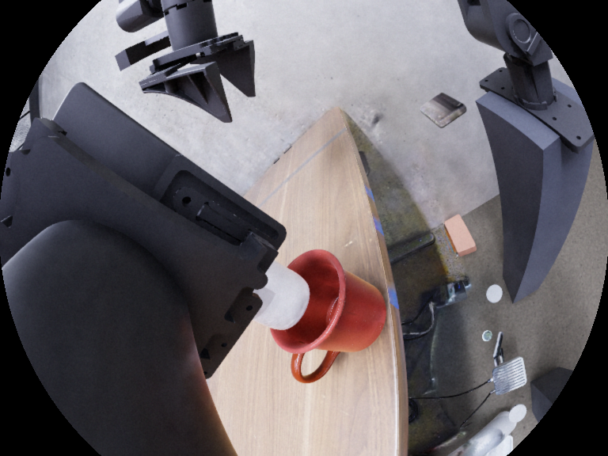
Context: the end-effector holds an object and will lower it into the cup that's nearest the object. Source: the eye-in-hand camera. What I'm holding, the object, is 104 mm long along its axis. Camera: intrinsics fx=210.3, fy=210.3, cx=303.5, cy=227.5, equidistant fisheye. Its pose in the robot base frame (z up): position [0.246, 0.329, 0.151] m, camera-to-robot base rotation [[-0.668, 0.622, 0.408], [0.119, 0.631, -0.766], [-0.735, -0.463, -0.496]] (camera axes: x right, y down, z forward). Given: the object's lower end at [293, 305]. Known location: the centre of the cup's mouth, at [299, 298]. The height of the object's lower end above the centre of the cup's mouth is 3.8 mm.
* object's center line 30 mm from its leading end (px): [263, 290]
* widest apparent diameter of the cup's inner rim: 100 px
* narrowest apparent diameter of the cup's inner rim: 63 px
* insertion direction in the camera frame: [0.73, 0.46, 0.50]
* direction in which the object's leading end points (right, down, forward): [0.75, 0.55, 0.37]
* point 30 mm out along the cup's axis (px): [270, 287]
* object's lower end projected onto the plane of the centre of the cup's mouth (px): [297, 307]
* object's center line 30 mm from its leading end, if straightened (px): [263, 295]
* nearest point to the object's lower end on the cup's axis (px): [295, 297]
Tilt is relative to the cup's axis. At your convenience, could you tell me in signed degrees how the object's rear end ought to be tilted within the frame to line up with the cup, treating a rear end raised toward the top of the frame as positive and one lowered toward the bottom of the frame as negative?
-6.4°
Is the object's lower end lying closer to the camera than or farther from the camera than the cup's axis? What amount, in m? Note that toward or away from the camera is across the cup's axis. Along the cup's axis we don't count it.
closer, 0.0016 m
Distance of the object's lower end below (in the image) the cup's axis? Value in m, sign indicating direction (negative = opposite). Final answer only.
+0.0075
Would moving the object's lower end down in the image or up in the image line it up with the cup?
up
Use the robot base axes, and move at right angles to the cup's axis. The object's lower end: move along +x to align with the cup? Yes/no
no
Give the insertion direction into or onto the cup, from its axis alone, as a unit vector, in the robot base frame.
[0.00, 0.00, -1.00]
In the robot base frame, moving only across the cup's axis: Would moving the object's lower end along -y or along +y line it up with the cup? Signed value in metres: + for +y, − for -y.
-0.0068
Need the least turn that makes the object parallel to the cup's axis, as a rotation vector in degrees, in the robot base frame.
[-9, -1, 0]
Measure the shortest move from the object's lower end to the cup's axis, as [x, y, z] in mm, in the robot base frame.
[-3.5, -6.8, 0.0]
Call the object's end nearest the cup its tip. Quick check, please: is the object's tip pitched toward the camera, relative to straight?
Yes
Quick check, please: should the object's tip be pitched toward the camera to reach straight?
No
